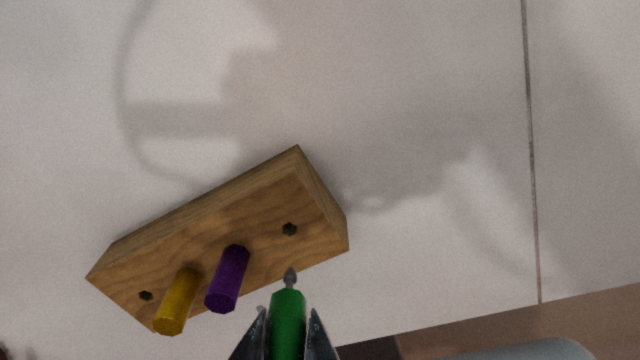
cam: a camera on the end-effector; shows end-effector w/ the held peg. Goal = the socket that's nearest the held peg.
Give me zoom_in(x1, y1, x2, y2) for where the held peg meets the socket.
zoom_in(210, 180, 370, 340)
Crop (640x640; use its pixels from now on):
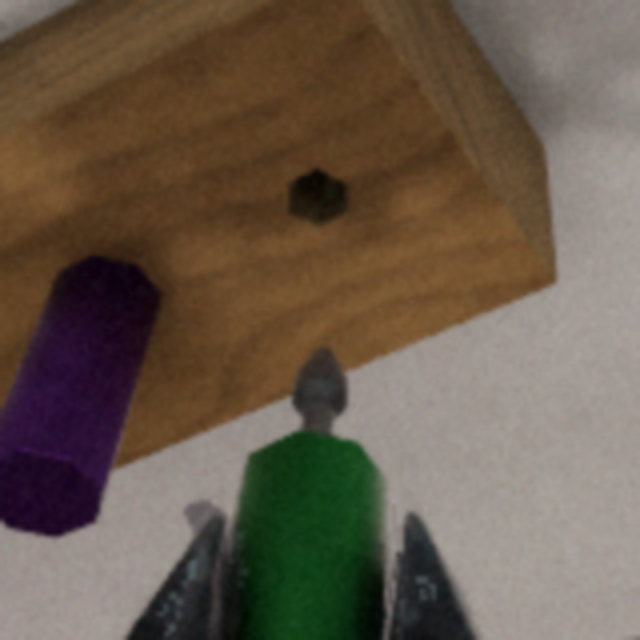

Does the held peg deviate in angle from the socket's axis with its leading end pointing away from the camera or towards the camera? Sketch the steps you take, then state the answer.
Leading end at (324, 353)
20 mm back along its center line: (309, 525)
If it were straight, that would be at (303, 543)
The difference has a component of 17.6 px towards the camera
At about 8.86 px/mm, that's 17.6 / 8.86 = 2.0 mm
Its tail end leans asin(2.0 / 20) = 6° that way, so its leading end points away from the camera
=> away

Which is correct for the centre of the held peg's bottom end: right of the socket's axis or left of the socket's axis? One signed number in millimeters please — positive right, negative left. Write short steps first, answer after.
Leading end at (324, 353), socket at (317, 198)
Gap along the axis ≈ 20.8 mm
Pushed straight in, it lands at (340, 203)
Its miss has a component of 23.4 px right
Scale that way ≈ 9.96 px/mm
Offset = 23.4 / 9.96 = 2.3 mm
=> 2.3

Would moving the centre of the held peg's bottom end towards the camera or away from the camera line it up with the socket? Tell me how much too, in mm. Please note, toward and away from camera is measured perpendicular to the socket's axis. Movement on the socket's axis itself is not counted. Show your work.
Leading end at (324, 353), socket at (317, 198)
Gap along the axis ≈ 20.8 mm
Pushed straight in, it lands at (340, 203)
Its miss has a component of 2.2 px away from the camera
Scale that way ≈ 7.83 px/mm
Offset = 2.2 / 7.83 = 0.3 mm
=> towards, 0.3 mm
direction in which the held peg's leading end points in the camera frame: [-0.02, -0.42, 0.91]
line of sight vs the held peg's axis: 39°
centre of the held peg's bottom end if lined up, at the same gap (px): (297, 348)
